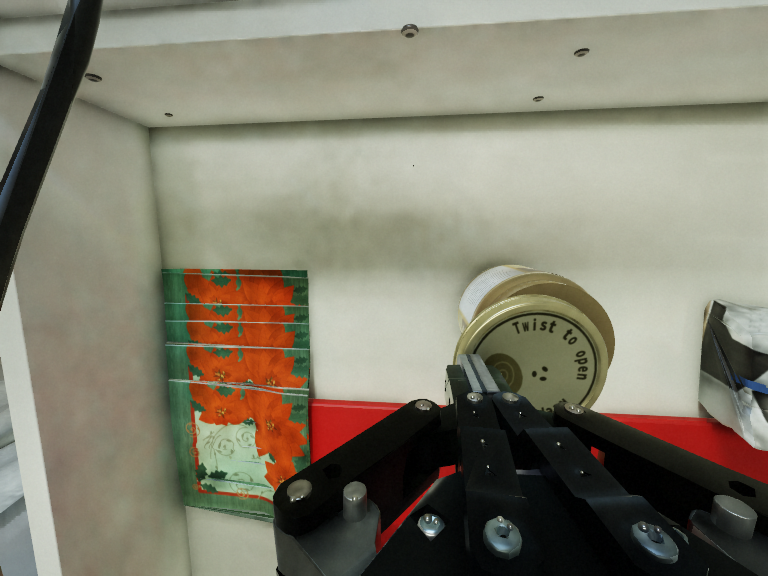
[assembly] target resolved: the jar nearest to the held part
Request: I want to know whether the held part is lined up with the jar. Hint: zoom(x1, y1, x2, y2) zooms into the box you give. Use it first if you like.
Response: zoom(410, 220, 730, 540)
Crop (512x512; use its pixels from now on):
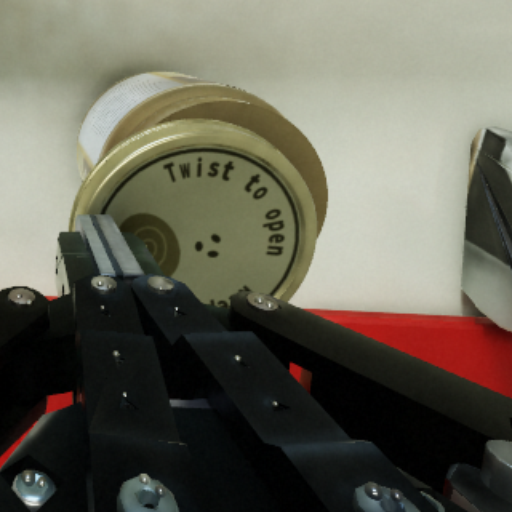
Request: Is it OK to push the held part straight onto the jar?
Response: No. Swing the held part's rear end 3° to the left and 5° toward the top of the picture, pivoting on its leading end. Move the held part 0.0129 m to the right and 0.0073 m toward the top of the picture. Then slide it straight on.
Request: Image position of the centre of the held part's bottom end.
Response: [185, 230]
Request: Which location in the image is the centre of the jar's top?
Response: [219, 201]
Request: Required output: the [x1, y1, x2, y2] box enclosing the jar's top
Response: [115, 100, 328, 297]
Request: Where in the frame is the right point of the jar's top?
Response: [328, 205]
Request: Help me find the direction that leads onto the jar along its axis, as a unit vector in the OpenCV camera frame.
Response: [0.10, -0.14, 0.99]
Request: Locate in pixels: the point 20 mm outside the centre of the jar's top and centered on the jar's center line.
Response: [246, 223]
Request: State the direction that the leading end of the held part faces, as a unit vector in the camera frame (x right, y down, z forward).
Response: [0.04, -0.23, 0.97]
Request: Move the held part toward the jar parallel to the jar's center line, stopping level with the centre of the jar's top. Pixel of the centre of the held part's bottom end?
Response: [177, 222]
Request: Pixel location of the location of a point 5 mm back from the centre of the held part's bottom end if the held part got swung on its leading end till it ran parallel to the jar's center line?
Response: [190, 236]
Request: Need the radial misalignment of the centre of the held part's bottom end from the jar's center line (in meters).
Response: 0.0149
